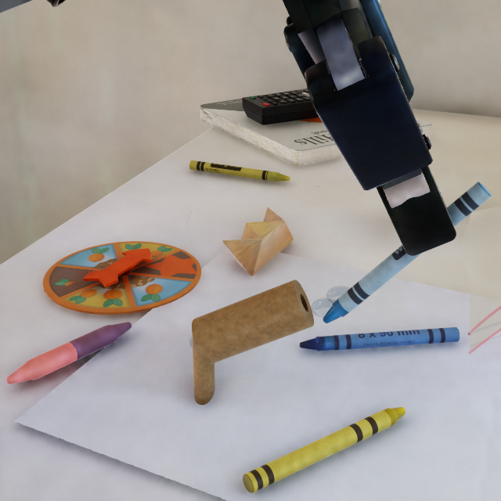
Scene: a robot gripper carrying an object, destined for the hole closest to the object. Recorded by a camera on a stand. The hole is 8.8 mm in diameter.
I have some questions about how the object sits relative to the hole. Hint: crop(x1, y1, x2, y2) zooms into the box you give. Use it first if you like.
crop(280, 280, 400, 400)
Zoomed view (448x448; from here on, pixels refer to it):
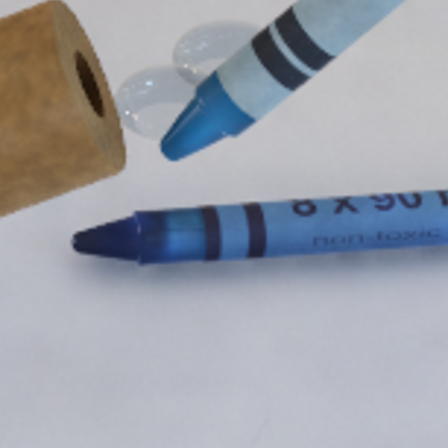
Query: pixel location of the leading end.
(164, 155)
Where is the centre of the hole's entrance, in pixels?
(89, 84)
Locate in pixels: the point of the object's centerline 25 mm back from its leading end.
(317, 28)
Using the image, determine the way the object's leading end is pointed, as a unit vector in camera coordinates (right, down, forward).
[-0.69, 0.63, 0.36]
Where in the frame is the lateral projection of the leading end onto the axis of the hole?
(126, 70)
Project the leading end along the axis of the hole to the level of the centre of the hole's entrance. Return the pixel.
(127, 168)
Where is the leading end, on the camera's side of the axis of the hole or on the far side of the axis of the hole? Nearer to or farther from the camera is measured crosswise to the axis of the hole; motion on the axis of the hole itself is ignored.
far side
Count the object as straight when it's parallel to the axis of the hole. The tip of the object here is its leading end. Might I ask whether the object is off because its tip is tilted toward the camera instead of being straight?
No
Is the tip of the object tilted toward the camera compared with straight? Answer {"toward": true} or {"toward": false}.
{"toward": false}
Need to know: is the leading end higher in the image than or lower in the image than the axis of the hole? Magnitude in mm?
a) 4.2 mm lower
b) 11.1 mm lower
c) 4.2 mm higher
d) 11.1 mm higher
b
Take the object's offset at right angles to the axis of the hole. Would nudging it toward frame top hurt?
No
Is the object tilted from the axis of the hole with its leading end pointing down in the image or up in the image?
down
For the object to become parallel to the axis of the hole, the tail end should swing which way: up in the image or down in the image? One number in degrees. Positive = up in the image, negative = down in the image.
-18
